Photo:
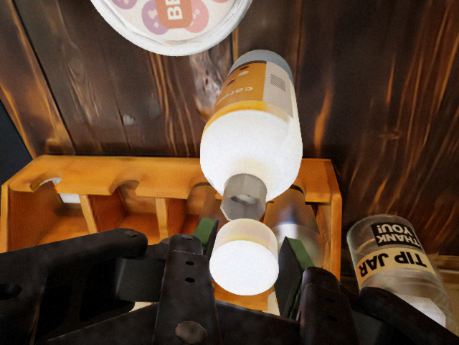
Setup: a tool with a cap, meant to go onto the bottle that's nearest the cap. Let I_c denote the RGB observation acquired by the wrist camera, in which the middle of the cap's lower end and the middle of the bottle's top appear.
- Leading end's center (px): (246, 244)
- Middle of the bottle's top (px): (242, 209)
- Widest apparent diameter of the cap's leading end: 62 px
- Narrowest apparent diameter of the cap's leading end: 50 px
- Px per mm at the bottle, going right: 1.6
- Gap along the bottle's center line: 25.9 mm
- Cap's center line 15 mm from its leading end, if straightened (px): (243, 269)
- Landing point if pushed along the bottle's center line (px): (249, 210)
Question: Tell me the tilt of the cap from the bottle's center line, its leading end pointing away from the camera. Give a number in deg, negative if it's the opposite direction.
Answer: 14
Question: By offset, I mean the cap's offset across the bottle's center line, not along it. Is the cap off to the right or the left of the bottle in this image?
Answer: The right
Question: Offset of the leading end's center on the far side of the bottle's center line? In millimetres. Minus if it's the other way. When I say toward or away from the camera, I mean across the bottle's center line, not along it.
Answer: 0.2
